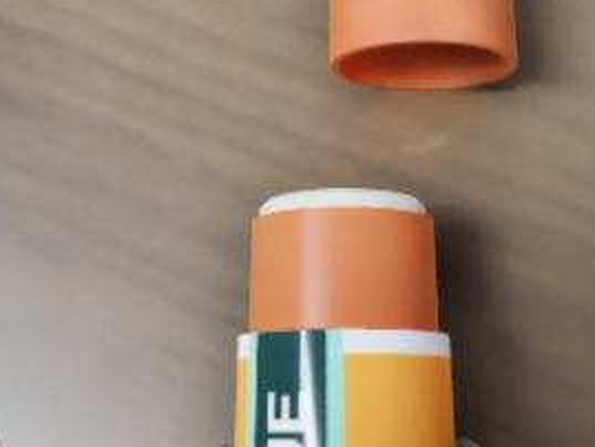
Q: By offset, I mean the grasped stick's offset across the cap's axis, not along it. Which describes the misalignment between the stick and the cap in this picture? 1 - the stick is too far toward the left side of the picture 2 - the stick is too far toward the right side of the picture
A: 1
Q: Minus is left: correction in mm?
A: 11.7 mm
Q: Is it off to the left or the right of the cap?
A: left
